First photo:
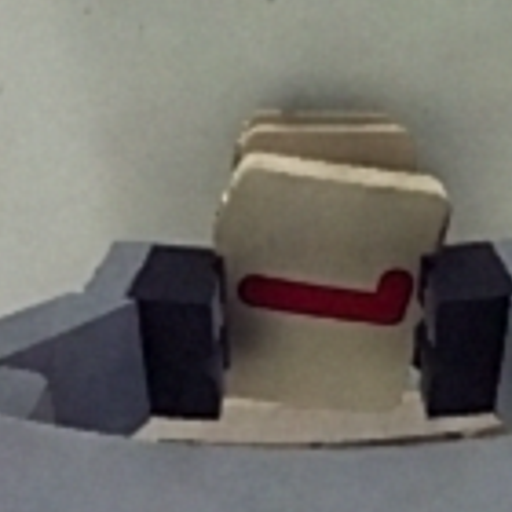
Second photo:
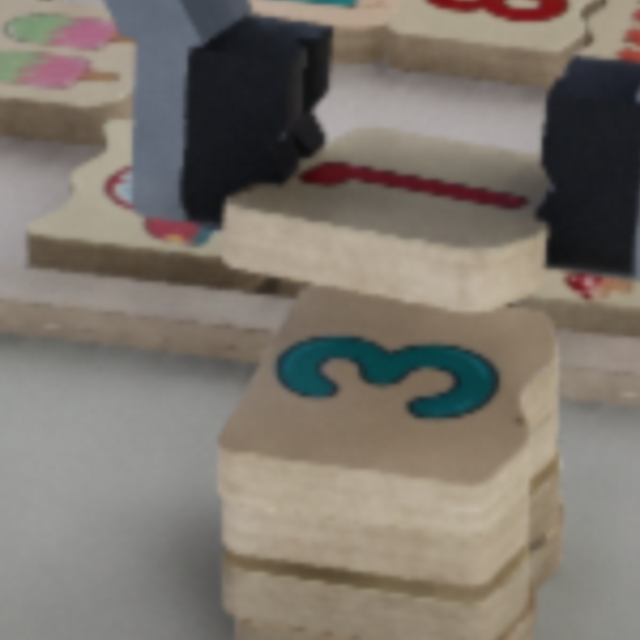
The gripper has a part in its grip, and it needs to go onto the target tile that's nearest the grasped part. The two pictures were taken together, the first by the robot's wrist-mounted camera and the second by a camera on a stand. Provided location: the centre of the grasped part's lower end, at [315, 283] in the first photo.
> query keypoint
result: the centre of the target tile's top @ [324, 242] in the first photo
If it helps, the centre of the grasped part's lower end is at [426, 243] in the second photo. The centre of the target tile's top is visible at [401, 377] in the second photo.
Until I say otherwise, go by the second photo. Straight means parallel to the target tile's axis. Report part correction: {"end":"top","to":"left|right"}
{"end":"top","to":"left"}

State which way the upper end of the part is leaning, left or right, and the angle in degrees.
Right, 2 degrees

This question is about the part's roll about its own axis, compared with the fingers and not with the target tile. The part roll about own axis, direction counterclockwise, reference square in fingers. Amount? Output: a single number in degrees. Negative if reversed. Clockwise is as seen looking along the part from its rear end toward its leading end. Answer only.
-9

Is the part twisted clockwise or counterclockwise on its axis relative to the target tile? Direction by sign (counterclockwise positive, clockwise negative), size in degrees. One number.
-9

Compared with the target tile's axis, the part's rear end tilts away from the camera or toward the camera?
away

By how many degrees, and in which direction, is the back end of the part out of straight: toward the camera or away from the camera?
10°, away from the camera

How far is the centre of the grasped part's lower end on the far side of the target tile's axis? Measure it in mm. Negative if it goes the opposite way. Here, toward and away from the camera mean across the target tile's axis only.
1

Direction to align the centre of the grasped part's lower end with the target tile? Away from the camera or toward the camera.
toward
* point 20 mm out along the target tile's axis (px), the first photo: [329, 287]
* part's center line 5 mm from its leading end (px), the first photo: [316, 302]
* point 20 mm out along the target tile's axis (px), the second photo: [408, 191]
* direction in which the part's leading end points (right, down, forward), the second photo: [-0.10, 0.94, 0.32]
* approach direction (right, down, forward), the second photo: [-0.07, 0.88, 0.48]
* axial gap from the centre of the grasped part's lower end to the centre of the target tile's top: 14 mm
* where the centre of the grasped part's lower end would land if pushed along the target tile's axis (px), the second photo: [421, 371]
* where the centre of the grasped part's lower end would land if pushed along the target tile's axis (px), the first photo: [314, 253]
